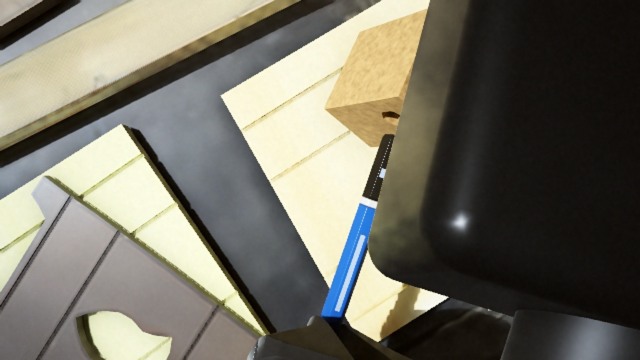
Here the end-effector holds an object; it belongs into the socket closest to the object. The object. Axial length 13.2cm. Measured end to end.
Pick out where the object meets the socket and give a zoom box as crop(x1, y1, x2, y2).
crop(330, 70, 480, 220)
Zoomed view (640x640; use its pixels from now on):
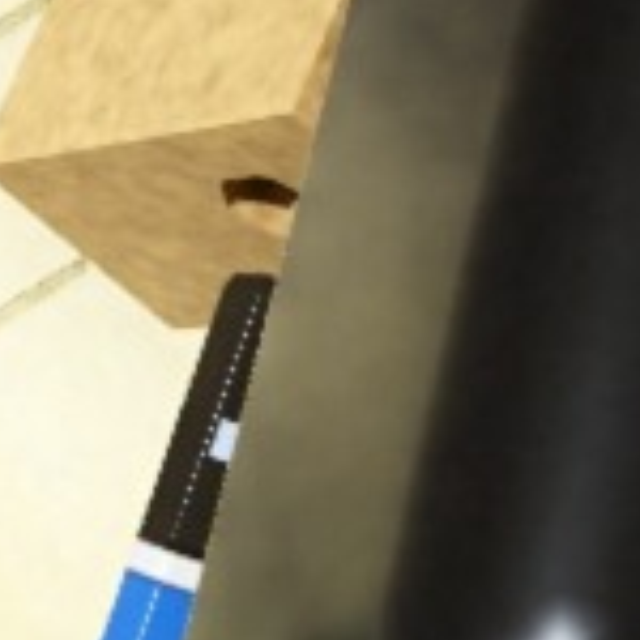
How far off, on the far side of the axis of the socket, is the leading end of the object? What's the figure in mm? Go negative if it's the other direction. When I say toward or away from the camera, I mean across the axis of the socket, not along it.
-6.4
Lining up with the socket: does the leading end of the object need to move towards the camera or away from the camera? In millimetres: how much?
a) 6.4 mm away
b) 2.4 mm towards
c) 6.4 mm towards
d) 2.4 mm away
a
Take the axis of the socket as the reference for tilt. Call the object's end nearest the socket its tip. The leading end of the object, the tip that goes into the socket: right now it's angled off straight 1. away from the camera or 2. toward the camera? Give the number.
2
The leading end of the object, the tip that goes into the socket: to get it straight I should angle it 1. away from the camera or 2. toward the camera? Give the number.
1
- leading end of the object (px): x=279, y=278
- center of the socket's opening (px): x=269, y=205
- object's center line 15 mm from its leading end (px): x=216, y=458
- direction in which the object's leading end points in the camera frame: [0.32, -0.95, -0.05]
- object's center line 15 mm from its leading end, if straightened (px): x=211, y=443
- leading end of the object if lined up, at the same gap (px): x=231, y=296
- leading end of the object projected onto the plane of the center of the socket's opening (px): x=317, y=184
